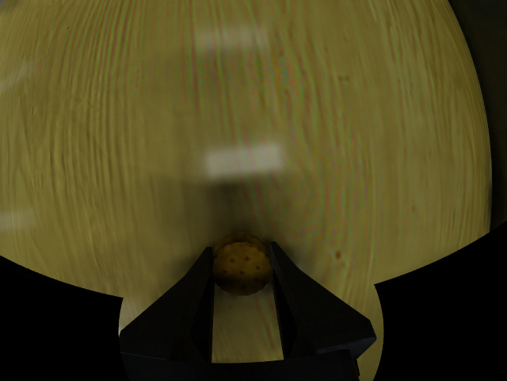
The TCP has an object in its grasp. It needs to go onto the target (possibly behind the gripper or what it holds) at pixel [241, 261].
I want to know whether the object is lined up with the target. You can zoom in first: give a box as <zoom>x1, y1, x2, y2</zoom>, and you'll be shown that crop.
<zoom>180, 220, 300, 340</zoom>
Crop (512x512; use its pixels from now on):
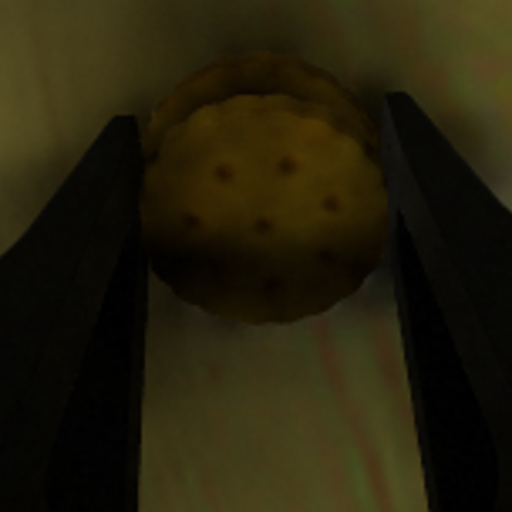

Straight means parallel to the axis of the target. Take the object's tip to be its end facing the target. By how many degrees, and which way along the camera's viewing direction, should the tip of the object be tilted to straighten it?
6.2° away from the camera

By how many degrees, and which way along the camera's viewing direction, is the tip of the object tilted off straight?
6.2° toward the camera

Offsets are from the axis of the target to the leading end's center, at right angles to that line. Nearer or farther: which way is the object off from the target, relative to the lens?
Farther
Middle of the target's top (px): (260, 177)
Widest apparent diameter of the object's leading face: 250 px
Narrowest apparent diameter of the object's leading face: 215 px
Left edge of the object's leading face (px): (138, 207)
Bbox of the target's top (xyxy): [138, 62, 380, 282]
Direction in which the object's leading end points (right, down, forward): [-0.08, -0.18, 0.98]
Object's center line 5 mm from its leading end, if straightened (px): (265, 219)
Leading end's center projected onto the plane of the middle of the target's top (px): (263, 194)
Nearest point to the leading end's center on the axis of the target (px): (260, 187)
